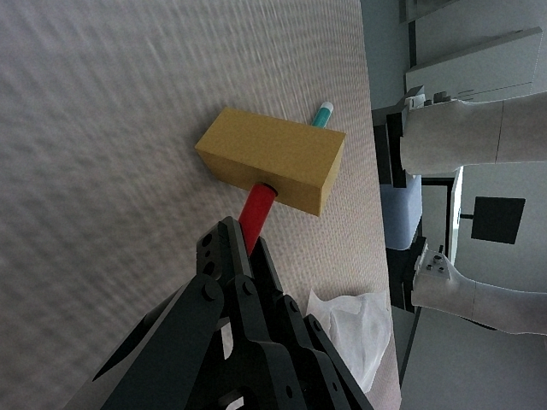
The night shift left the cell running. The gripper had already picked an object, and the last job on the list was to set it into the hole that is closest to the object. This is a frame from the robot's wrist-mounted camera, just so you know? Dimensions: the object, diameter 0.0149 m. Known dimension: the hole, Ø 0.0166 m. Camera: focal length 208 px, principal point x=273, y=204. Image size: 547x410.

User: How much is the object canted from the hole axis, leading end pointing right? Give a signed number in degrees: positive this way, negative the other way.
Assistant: -6

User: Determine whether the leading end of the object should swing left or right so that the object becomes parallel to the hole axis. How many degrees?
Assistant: 6° right

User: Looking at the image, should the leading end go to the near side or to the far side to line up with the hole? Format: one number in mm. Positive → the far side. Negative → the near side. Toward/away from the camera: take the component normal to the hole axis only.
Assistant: 7.4

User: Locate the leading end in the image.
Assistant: x=263, y=191

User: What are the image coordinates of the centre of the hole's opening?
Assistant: x=266, y=189

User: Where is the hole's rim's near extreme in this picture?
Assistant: x=269, y=184

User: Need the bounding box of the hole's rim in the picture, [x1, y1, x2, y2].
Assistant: [254, 181, 278, 197]

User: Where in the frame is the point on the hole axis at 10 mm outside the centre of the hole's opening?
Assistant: x=259, y=202

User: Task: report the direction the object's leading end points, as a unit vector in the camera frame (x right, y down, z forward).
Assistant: [0.34, -0.86, 0.39]

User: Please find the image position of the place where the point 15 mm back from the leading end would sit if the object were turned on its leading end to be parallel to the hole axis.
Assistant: x=251, y=212

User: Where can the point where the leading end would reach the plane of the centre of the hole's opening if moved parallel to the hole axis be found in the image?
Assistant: x=267, y=184
